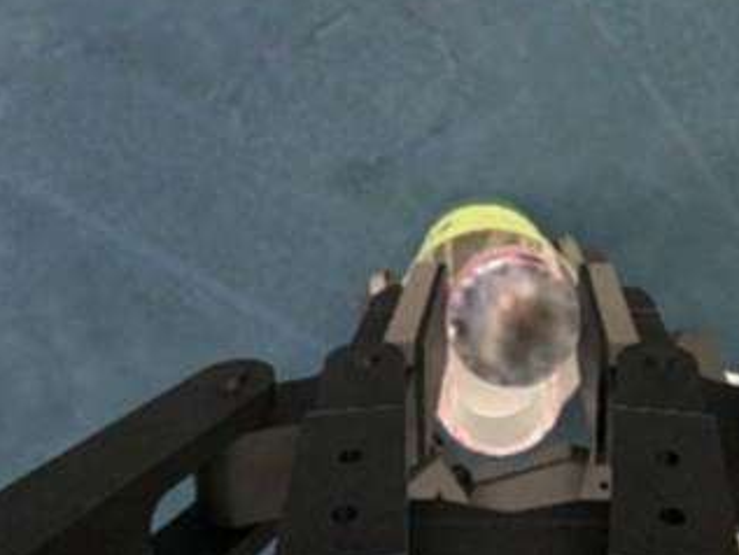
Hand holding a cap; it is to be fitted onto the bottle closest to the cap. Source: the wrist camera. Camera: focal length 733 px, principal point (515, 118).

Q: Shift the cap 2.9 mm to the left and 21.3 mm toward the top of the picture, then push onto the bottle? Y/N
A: No. That move goes the wrong way. Swing the cap's rear end 4° toward the top of the picture, pivoting on its leading end. Move the cap 2.9 mm to the left and 21.3 mm toward the bottom of the picture. Then guide it straight on.

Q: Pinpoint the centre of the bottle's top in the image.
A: (499, 397)

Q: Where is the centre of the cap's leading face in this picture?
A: (511, 311)

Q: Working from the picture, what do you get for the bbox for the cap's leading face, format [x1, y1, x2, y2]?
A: [446, 245, 577, 377]

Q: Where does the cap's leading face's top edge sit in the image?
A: (511, 244)

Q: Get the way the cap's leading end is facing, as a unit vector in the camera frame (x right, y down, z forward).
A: [0.01, 0.00, 1.00]

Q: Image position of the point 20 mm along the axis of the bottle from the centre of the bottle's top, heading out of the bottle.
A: (497, 428)

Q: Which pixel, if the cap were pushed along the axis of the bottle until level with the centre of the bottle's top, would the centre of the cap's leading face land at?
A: (512, 302)
